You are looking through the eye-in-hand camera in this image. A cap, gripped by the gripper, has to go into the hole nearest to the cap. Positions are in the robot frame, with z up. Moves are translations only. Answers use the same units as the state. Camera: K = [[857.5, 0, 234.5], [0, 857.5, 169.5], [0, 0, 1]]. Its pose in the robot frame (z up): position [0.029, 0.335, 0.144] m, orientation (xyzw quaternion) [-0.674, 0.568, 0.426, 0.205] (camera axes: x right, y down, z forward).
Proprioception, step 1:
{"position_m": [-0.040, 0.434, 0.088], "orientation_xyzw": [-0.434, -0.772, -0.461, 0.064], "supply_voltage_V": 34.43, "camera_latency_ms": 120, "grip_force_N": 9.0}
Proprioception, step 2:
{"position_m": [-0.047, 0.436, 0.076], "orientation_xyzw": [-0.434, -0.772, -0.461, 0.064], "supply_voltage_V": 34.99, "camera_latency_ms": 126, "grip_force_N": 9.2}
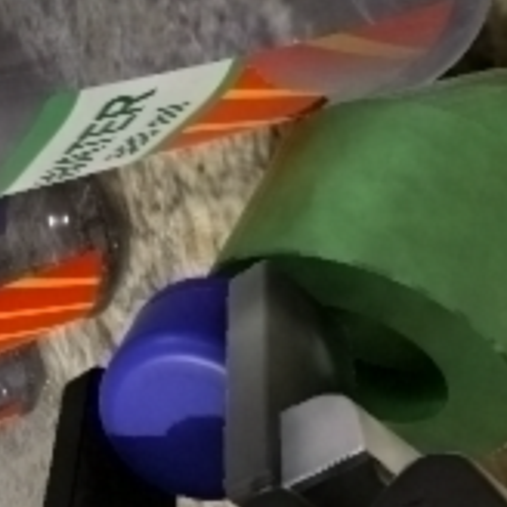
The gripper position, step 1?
[-0.040, 0.434, 0.088]

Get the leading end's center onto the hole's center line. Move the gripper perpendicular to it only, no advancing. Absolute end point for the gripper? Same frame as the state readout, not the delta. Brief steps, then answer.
Now at [-0.047, 0.436, 0.076]
Move by [-0.007, -0.015, -0.012]
x: -0.047 - 0.007 = -0.054
y: 0.436 - 0.015 = 0.421
z: 0.076 - 0.012 = 0.064
Answer: [-0.054, 0.421, 0.064]

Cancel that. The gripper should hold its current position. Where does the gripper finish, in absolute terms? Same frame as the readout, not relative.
[-0.047, 0.436, 0.076]
